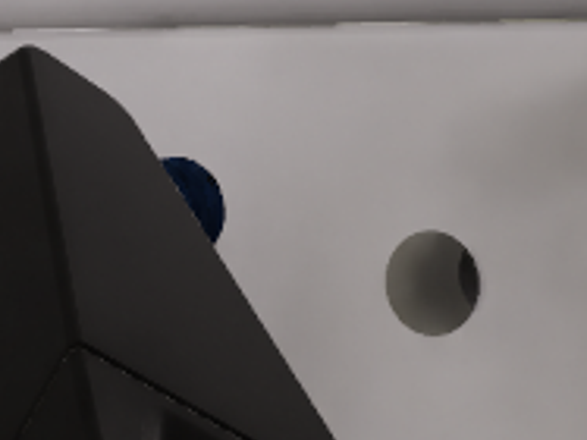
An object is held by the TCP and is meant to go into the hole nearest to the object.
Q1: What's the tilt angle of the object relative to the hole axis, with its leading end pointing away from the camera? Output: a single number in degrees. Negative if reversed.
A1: 4.3

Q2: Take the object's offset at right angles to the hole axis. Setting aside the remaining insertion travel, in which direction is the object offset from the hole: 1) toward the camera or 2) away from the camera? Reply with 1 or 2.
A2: 2

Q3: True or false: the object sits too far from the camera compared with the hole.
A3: True

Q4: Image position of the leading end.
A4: [180, 208]

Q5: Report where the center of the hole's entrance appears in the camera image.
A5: [431, 283]

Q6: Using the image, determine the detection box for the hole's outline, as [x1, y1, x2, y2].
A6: [385, 231, 478, 335]

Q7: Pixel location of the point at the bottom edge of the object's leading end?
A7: [186, 261]

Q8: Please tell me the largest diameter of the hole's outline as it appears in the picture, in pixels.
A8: 104 px

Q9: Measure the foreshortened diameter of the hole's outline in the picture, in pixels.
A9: 92 px

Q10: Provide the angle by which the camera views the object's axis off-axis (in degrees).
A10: 30.0°

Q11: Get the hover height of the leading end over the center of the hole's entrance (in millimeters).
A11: 28.5 mm

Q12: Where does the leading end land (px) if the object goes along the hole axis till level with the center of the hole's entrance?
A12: [361, 196]
